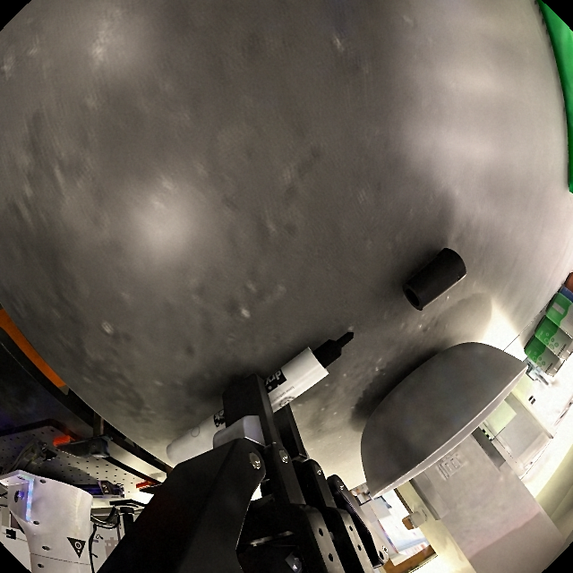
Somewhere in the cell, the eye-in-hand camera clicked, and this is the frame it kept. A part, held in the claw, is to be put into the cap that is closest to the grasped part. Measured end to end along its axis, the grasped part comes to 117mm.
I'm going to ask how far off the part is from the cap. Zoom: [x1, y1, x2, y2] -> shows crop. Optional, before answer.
[250, 220, 440, 410]
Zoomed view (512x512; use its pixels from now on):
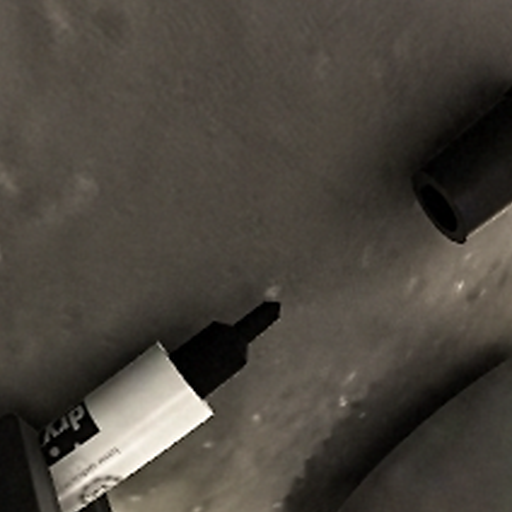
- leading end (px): (281, 302)
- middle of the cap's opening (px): (438, 207)
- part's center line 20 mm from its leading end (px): (190, 374)
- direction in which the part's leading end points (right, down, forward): [0.79, -0.61, 0.03]
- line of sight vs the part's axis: 83 deg
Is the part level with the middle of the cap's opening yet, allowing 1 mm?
no
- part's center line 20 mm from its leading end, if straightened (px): (184, 366)
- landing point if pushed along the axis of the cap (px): (431, 192)
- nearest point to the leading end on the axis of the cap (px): (289, 317)
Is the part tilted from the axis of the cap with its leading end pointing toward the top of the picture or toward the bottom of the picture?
up
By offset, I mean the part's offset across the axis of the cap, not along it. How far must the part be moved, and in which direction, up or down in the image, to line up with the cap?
3 mm down
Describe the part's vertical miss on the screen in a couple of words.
Too far up
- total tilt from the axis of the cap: 5 deg
